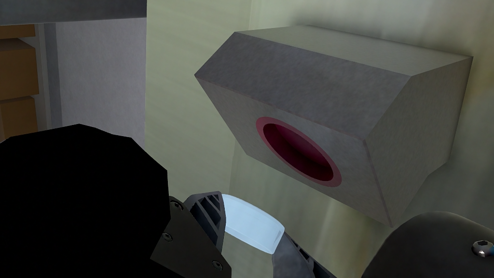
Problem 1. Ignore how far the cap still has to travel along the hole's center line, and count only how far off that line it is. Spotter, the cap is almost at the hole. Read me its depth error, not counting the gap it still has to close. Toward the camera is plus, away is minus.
-16 mm
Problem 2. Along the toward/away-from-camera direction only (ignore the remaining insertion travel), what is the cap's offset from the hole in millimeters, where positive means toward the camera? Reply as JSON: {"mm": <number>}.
{"mm": -16}
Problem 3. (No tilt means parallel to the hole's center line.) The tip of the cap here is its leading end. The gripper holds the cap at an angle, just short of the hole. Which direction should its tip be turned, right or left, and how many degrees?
Right, 10 degrees
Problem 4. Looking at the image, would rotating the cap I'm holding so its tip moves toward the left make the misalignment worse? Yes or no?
Yes
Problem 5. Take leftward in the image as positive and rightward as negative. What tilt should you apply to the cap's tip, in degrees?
-10°
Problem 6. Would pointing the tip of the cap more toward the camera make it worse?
Yes
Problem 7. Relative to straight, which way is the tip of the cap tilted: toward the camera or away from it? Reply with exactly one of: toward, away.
toward
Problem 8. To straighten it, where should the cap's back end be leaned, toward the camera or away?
It should be leaned toward the camera.
